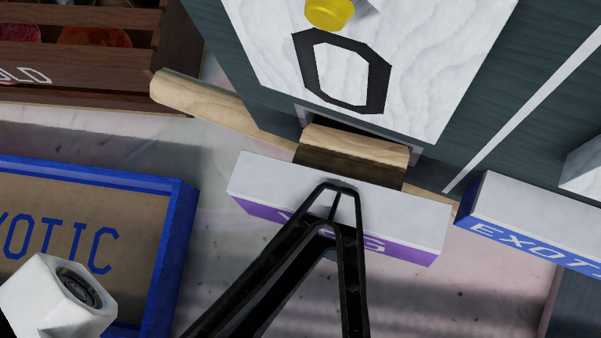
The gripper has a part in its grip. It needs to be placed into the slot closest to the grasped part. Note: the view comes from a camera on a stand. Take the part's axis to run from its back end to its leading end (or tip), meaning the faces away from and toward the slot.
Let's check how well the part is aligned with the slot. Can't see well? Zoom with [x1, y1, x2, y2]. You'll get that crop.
[250, 70, 470, 290]
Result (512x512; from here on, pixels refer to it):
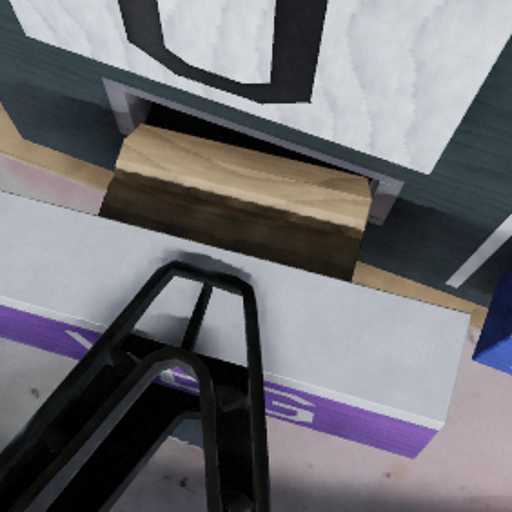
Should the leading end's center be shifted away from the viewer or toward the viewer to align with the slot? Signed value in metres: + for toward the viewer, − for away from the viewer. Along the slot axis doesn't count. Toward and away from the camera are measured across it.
-0.0030
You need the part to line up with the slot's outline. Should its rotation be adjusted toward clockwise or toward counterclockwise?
It should be adjusted toward clockwise.
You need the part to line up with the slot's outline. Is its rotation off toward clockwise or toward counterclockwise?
It's off toward counterclockwise.
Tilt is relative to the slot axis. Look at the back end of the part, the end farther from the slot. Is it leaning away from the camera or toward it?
Toward it
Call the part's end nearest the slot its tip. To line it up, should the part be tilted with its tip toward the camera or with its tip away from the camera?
Tilt it 6° with its tip toward the camera.
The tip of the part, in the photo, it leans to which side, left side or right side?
left
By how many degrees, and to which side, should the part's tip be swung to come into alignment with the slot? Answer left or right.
4 degrees, right
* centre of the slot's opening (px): (248, 154)
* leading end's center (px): (252, 167)
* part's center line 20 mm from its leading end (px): (218, 279)
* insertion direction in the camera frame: [0.38, -0.91, 0.17]
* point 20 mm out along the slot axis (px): (205, 263)
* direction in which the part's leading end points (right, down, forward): [0.31, -0.91, 0.28]
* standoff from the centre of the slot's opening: 0.0026 m
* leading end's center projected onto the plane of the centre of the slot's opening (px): (258, 153)
